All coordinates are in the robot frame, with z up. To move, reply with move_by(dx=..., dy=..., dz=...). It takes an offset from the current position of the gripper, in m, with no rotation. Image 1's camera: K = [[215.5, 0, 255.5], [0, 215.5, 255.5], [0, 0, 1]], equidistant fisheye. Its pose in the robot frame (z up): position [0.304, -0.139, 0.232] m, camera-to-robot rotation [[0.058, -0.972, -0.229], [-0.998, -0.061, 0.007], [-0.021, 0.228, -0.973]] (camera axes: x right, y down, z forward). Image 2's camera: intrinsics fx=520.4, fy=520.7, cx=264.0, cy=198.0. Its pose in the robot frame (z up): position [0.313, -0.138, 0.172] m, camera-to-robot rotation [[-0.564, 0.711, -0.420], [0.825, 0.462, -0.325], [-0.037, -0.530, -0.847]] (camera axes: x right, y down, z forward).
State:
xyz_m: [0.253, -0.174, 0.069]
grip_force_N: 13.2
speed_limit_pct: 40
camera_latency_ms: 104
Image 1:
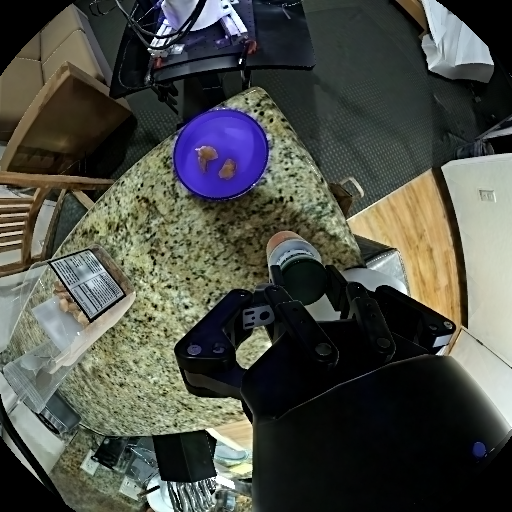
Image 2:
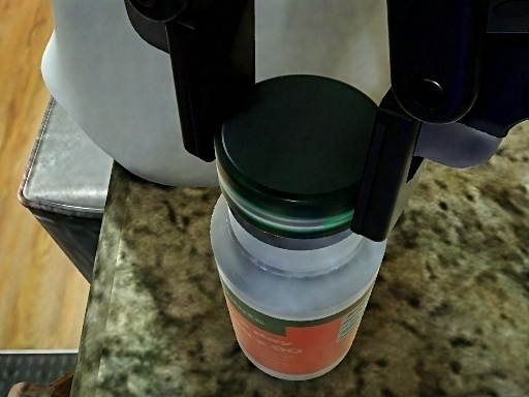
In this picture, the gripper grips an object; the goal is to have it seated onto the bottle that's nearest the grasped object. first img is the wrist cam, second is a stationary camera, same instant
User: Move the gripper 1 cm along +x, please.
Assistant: move_by(dx=0.010, dy=0.000, dz=0.000)

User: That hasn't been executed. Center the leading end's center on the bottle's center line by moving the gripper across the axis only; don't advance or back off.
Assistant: move_by(dx=0.000, dy=0.000, dz=0.000)
